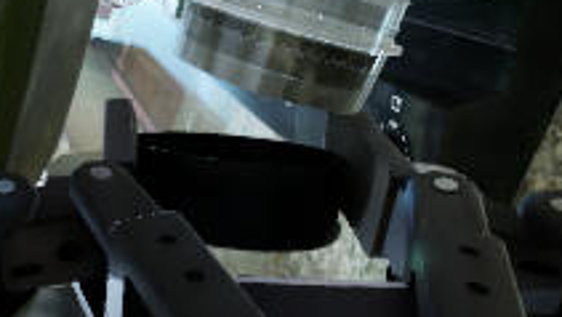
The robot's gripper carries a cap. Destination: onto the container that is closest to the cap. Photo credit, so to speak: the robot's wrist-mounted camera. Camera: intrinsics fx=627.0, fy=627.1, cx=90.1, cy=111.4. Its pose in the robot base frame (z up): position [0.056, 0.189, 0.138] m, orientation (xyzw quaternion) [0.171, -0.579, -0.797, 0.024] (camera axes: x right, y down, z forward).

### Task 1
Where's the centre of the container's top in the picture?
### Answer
(263, 79)
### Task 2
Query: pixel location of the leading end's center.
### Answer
(233, 145)
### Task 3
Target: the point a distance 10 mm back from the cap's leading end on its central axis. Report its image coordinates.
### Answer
(230, 184)
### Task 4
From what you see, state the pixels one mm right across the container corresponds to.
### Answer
4.0
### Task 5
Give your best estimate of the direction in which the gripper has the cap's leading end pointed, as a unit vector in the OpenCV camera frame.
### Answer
[0.07, -0.99, -0.09]
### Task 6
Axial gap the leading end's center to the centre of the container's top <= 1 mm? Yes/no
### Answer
No
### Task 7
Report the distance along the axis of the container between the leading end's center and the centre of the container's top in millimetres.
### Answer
17.4 mm
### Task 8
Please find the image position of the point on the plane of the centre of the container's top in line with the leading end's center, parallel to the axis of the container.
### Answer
(255, 81)
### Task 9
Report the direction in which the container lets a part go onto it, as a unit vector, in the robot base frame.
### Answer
[0.00, 0.00, -1.00]
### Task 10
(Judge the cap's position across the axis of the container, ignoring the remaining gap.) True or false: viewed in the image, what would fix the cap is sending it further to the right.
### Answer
True
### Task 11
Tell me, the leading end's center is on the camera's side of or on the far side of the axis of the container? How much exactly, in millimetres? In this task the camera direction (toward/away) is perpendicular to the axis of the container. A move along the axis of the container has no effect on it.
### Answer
Can't tell exactly from this view: probably between 23.0 mm to the camera's side and 4.0 mm to the camera's side. I'd look again from closer, or from another side.
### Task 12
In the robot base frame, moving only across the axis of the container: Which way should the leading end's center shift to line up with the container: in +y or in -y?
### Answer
+y
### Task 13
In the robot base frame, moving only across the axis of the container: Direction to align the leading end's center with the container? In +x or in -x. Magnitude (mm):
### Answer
5.5 mm -x
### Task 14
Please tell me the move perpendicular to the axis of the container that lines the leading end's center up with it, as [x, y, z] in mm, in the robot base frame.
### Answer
[-5.5, 5.5, 0.0]
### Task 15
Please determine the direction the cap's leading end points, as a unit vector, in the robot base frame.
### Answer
[0.12, 0.23, -0.97]
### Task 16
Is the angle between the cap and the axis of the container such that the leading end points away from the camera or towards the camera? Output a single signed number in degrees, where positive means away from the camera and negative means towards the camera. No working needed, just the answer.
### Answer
7.7
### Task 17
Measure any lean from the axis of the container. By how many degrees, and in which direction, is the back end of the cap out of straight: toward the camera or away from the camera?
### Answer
7.7°, toward the camera
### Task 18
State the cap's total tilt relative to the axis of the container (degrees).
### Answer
14.8
